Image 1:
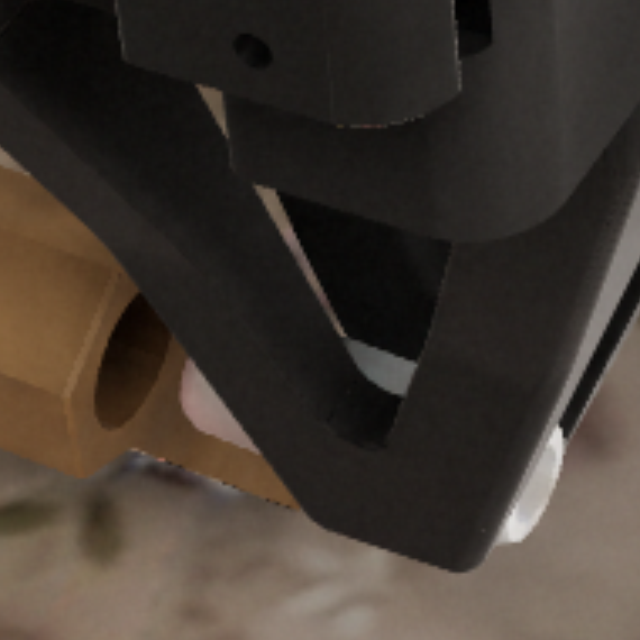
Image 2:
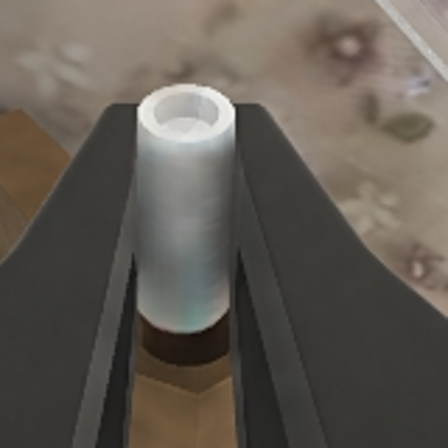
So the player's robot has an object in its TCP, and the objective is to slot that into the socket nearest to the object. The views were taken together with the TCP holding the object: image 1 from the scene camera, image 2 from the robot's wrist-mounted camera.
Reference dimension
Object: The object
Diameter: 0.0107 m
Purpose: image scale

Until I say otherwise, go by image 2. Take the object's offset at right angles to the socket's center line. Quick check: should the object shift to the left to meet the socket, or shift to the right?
It should shift to the right.
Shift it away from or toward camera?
Away
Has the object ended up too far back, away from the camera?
No
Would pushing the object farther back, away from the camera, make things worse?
No
